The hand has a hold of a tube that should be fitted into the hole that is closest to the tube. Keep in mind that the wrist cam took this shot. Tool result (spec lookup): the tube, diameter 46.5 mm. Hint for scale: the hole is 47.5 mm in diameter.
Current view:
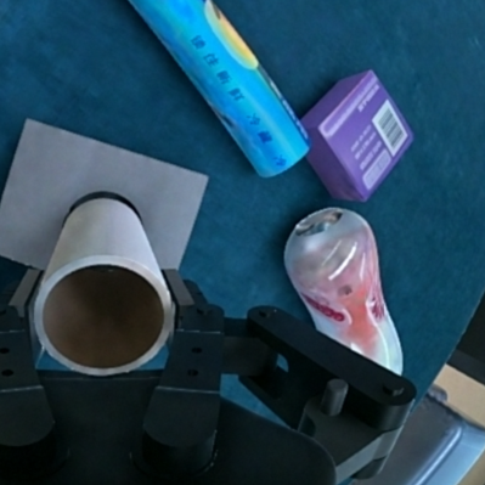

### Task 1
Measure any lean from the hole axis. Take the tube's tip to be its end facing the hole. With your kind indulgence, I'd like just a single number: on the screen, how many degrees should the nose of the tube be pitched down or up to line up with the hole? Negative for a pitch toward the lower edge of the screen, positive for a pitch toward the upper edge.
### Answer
-4°

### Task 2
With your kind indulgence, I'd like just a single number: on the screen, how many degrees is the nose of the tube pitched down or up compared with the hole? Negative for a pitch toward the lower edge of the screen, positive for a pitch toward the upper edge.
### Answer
+4°

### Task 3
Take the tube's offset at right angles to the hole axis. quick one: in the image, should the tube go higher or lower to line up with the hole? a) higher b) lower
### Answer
a

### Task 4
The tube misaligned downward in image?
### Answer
Yes
